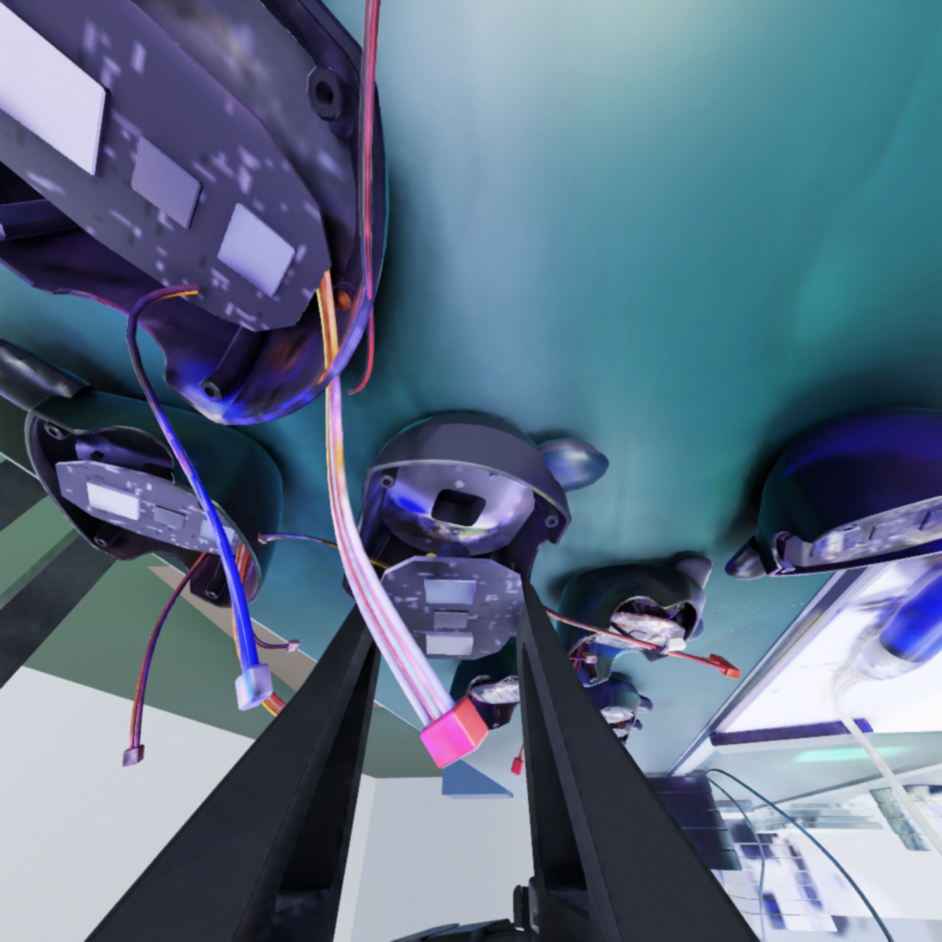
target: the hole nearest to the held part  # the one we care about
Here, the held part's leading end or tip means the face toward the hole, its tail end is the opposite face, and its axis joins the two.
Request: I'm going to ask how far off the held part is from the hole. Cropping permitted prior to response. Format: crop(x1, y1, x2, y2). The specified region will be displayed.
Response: crop(280, 350, 580, 650)
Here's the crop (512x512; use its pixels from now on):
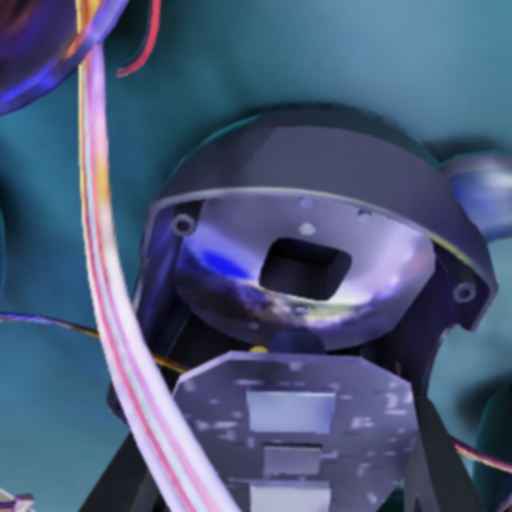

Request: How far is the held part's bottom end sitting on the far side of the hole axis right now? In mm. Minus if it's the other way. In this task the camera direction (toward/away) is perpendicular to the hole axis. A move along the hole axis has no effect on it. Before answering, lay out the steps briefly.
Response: Leading end at (296, 342), hole at (304, 271)
Gap along the axis ≈ 27.7 mm
Pushed straight in, it lands at (302, 246)
Its miss has a component of 24.6 px toward the camera
Scale that way ≈ 2.73 px/mm
Offset = 24.6 / 2.73 = 9.0 mm
=> -9.0

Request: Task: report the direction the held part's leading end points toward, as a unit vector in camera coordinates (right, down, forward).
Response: [0.00, -0.68, 0.74]

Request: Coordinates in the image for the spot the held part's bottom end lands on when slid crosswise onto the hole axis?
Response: (299, 366)
